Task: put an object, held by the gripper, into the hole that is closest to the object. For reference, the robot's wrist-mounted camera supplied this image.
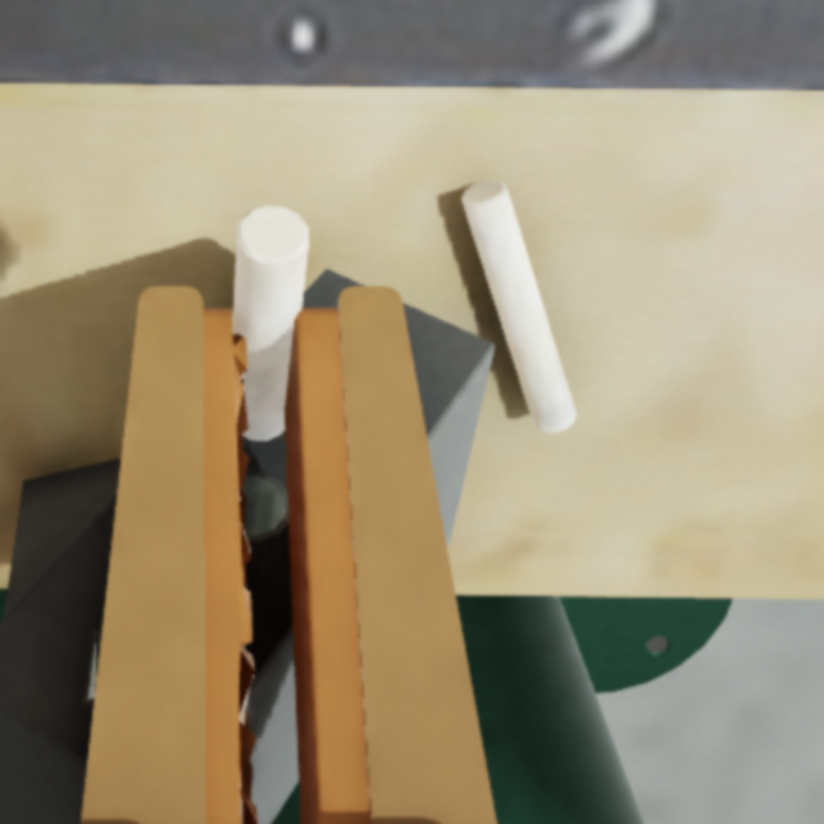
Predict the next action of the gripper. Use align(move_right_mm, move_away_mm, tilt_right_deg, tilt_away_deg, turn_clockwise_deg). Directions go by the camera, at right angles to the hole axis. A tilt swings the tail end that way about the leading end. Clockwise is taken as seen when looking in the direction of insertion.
align(-0.2, -2.8, 1, 15, 0)

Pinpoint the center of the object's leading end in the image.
(259, 415)

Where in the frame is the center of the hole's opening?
(246, 504)

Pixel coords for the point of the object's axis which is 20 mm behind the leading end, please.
(270, 263)

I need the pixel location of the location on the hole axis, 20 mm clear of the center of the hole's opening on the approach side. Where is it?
(268, 311)

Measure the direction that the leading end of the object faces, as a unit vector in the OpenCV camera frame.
[-0.01, 0.66, 0.75]

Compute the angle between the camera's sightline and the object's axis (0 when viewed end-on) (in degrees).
29°

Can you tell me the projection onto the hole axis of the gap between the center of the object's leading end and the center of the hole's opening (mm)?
7 mm

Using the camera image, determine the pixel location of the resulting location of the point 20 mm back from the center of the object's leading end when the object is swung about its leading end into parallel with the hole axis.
(282, 209)

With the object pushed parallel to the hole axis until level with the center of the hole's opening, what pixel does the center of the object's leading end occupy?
(252, 477)
